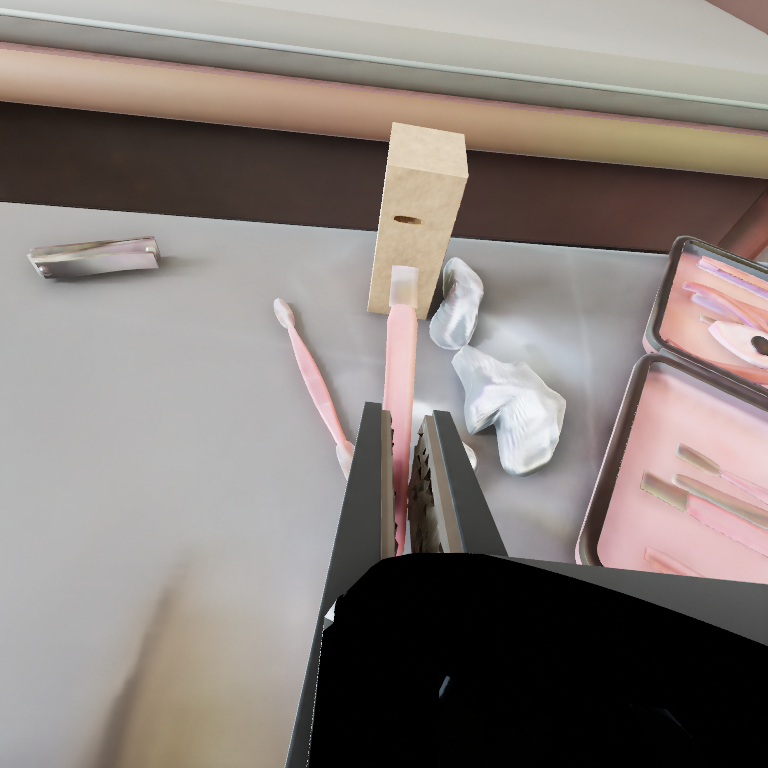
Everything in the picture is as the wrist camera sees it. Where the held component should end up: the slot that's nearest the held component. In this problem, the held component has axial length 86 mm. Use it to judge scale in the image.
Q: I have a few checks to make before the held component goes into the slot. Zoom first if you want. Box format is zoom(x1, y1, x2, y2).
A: zoom(310, 180, 490, 360)
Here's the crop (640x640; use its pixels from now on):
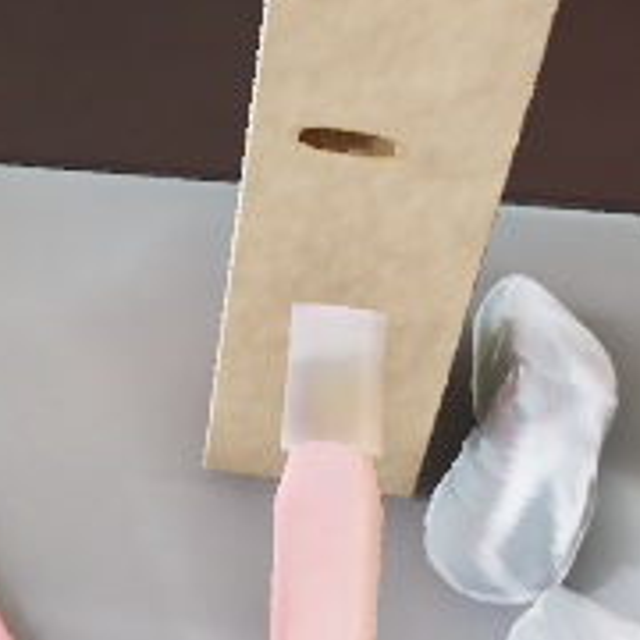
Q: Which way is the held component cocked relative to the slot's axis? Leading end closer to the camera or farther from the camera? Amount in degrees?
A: closer, 15°
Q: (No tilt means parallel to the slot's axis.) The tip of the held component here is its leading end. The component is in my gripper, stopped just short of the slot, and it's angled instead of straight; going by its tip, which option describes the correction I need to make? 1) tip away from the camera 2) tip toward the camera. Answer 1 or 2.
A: 1
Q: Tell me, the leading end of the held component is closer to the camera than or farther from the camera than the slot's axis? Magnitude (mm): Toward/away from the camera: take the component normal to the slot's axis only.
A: farther, 3 mm
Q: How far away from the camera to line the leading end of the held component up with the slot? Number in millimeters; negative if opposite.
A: -3
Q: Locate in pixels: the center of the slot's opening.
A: (348, 142)
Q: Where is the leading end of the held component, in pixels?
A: (338, 311)
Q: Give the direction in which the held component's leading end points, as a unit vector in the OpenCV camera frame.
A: [0.06, -0.93, 0.37]
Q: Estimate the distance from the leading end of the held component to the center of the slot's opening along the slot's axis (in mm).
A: 22 mm
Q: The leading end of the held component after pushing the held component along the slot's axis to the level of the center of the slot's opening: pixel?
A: (347, 171)
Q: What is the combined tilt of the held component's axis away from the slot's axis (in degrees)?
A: 15°
